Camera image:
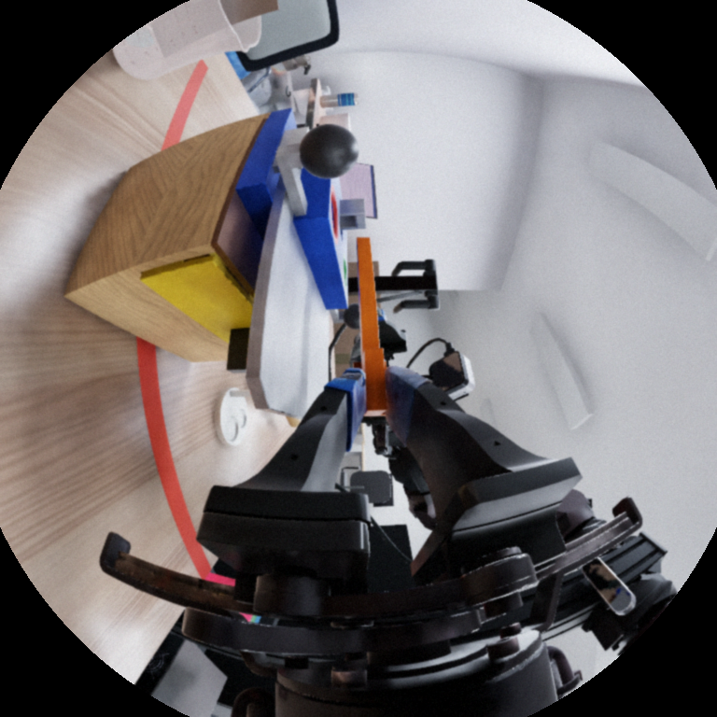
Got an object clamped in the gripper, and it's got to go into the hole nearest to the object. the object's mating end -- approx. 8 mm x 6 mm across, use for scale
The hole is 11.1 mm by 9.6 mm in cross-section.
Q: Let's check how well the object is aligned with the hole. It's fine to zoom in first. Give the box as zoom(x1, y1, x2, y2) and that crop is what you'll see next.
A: zoom(300, 200, 400, 300)
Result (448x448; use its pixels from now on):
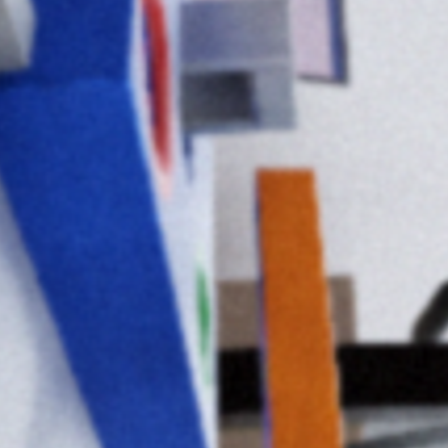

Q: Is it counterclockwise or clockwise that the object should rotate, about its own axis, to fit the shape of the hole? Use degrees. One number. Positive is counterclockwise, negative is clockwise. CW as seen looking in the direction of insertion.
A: +6

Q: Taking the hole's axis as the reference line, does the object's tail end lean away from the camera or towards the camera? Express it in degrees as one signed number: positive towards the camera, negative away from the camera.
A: +2

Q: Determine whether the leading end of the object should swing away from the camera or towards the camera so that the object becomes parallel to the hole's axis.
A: Towards

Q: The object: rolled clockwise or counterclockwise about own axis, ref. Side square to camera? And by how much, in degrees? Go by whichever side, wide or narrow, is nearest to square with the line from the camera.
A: Clockwise, 6°
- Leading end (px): [284, 178]
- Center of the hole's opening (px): [211, 98]
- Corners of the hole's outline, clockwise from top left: [168, 78], [249, 72], [253, 118], [176, 123]
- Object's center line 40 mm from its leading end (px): [298, 423]
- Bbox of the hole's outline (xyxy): [168, 72, 253, 123]
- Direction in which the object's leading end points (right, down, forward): [-0.03, -0.95, 0.31]
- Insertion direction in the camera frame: [-0.03, -0.96, 0.27]
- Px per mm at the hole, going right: 7.0
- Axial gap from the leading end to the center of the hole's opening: 16.4 mm
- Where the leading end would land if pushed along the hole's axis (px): [280, 95]
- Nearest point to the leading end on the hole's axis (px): [212, 181]
